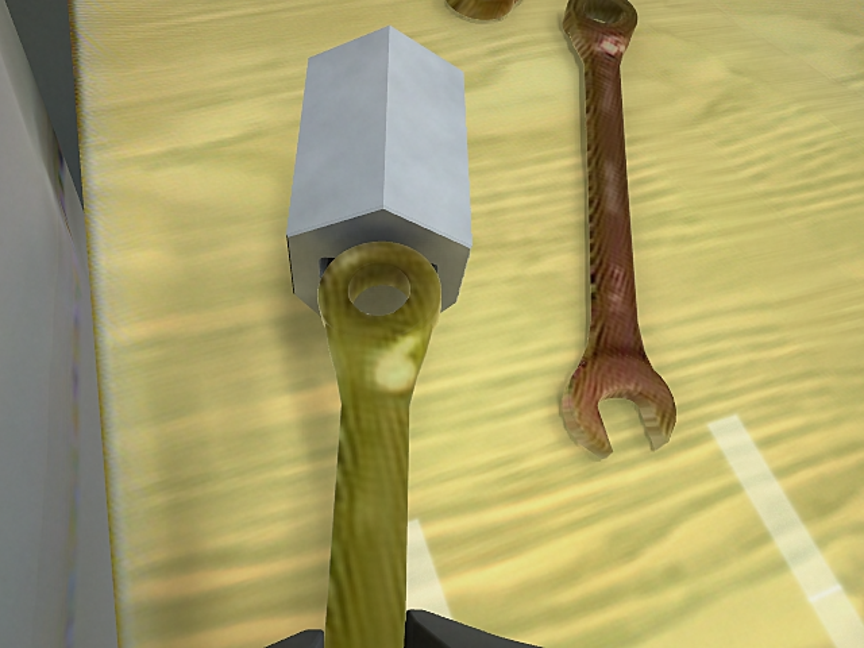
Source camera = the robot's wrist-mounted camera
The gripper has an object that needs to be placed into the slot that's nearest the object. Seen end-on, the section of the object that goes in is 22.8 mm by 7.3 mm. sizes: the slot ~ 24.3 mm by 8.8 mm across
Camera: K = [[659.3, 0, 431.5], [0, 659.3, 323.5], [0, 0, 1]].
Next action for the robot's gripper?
Roll the object 6.2 degrees clockwise, as seen from its tail end. Move the object 0.0007 m to the left and 0.0085 m away from the viewer. Then guide it straight in.
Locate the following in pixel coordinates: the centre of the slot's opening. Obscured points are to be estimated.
(378, 272)
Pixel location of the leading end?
(382, 250)
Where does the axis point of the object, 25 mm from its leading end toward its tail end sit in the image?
(377, 363)
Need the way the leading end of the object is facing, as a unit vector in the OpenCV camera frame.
[-0.01, -0.86, 0.52]
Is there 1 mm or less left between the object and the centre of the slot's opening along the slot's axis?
yes
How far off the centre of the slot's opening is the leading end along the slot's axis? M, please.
0.0005 m
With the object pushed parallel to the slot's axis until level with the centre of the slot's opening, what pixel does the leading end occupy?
(382, 248)
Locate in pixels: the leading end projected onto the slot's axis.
(378, 274)
